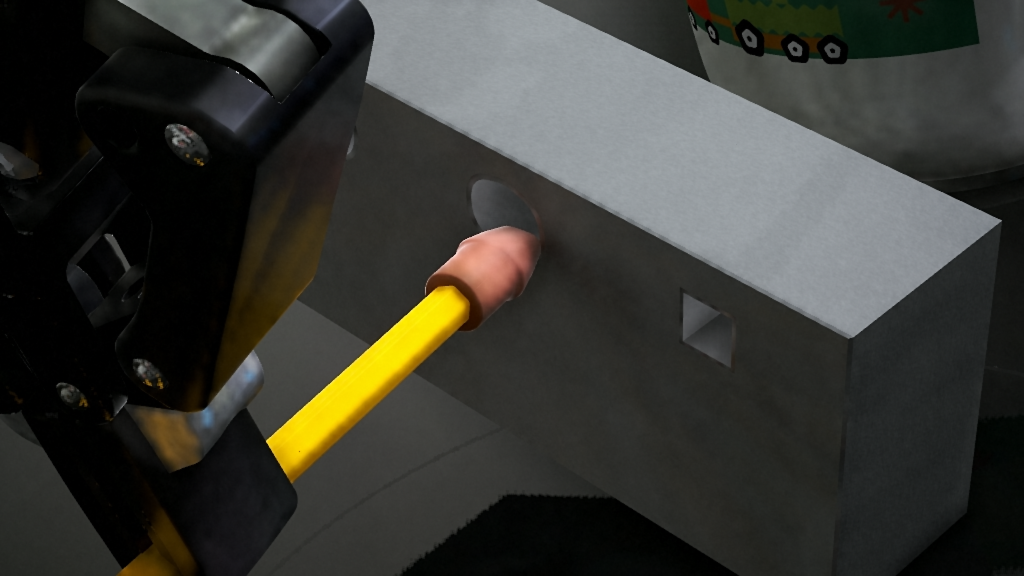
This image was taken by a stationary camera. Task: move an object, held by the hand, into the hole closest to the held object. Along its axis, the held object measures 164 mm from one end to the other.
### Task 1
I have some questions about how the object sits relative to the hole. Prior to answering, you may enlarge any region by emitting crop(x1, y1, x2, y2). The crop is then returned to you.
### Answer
crop(240, 40, 710, 510)
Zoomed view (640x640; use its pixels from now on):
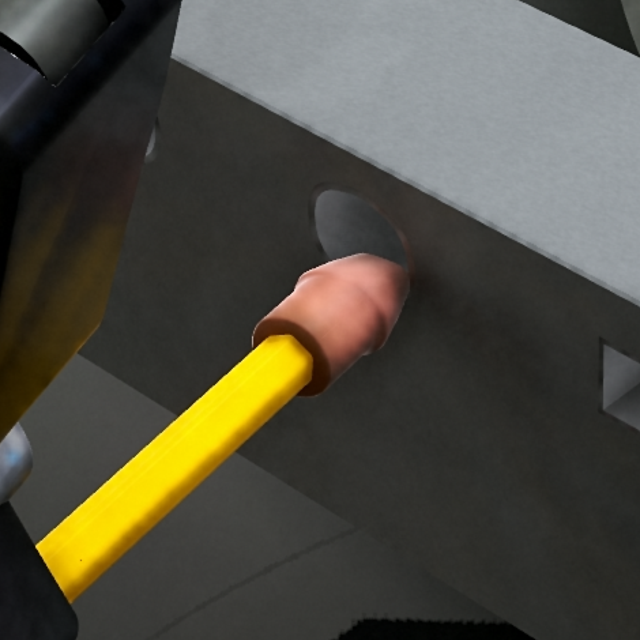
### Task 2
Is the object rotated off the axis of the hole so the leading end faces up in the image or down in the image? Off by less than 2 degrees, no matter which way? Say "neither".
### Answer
up
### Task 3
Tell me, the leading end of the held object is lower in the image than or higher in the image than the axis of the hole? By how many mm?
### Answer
lower, 4.8 mm
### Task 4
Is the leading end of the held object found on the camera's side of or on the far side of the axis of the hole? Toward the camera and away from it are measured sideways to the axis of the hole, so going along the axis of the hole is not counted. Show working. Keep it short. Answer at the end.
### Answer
Leading end at (385, 271), hole at (360, 243)
Gap along the axis ≈ 2.5 mm
Pushed straight in, it lands at (398, 262)
Its miss has a component of 21.2 px towards the camera
Scale that way ≈ 4.34 px/mm
Offset = 21.2 / 4.34 = 4.9 mm
=> camera's side
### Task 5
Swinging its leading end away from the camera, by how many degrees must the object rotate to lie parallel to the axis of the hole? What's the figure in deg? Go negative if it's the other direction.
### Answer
-11
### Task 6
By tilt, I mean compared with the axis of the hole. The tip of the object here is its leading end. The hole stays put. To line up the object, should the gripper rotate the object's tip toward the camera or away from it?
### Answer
Rotate the tip 11° toward the camera.
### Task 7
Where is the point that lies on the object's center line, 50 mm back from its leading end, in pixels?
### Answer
(160, 476)
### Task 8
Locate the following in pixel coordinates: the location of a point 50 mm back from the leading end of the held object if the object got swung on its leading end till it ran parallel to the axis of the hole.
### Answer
(95, 463)
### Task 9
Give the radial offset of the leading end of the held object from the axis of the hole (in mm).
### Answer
6.8 mm
